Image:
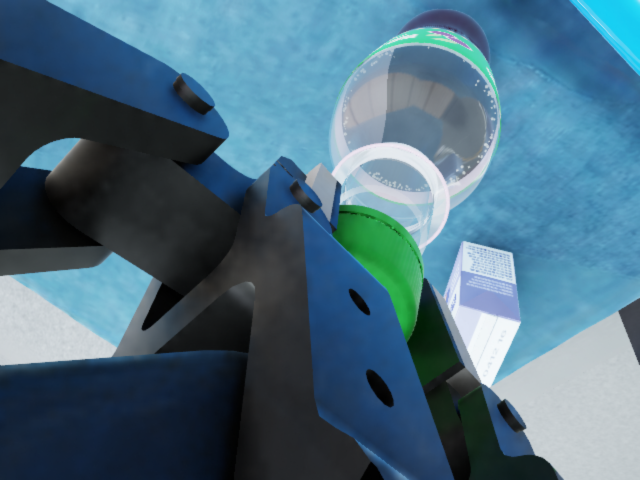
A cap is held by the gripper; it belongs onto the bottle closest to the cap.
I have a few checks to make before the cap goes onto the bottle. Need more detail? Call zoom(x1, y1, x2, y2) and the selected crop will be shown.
zoom(250, 160, 460, 370)
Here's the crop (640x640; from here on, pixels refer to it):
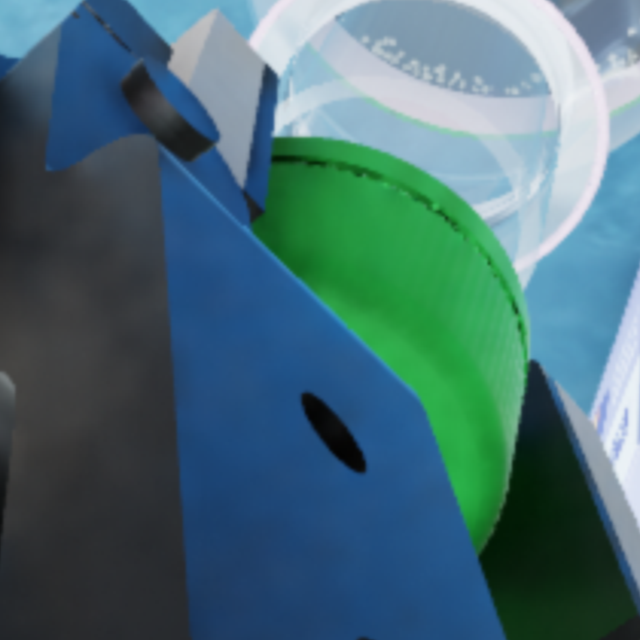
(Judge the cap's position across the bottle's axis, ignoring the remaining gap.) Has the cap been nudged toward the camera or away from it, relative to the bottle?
Away from it
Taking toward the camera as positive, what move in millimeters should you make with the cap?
3 mm
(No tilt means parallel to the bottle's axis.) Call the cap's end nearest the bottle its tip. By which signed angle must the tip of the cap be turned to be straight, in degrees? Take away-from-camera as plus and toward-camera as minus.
-2°
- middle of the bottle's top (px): (379, 222)
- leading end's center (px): (315, 326)
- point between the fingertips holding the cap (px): (302, 329)
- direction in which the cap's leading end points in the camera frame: [0.25, -0.47, 0.85]
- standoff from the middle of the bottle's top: 12 mm
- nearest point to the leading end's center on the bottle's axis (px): (348, 305)
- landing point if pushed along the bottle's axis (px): (349, 243)
